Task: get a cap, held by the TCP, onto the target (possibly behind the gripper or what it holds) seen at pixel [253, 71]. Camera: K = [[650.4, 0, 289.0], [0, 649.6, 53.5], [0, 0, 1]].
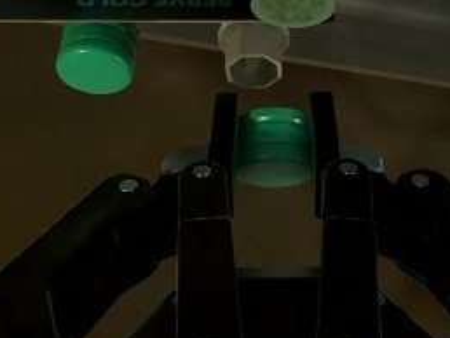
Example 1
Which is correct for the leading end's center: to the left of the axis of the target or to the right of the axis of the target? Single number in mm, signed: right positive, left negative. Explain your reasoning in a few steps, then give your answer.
Leading end at (273,124), target at (253,71)
Gap along the axis ≈ 24.4 mm
Pushed straight on, it lands at (272,64)
Its miss has a component of 18.8 px right
Scale that way ≈ 2.91 px/mm
Offset = 18.8 / 2.91 = 6.5 mm
Answer: 6.5

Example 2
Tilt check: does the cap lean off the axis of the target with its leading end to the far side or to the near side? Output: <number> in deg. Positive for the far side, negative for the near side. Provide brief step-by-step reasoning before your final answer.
Leading end at (273,124)
10 mm back along its center line: (274,154)
If it were straight, that would be at (274,151)
The difference has a component of 2.4 px to the far side
At about 1.69 px/mm, that's 2.4 / 1.69 = 1.4 mm
Its back end leans asin(1.4 / 10) = 8° that way, so its leading end points to the near side
Answer: -8

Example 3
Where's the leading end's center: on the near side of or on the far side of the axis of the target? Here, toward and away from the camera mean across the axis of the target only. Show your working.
Leading end at (273,124), target at (253,71)
Gap along the axis ≈ 24.4 mm
Pushed straight on, it lands at (272,64)
Its miss has a component of 6.9 px to the near side
Scale that way ≈ 1.81 px/mm
Offset = 6.9 / 1.81 = 3.8 mm
Answer: near side

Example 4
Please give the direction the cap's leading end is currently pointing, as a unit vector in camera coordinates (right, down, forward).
[-0.02, -0.85, 0.52]
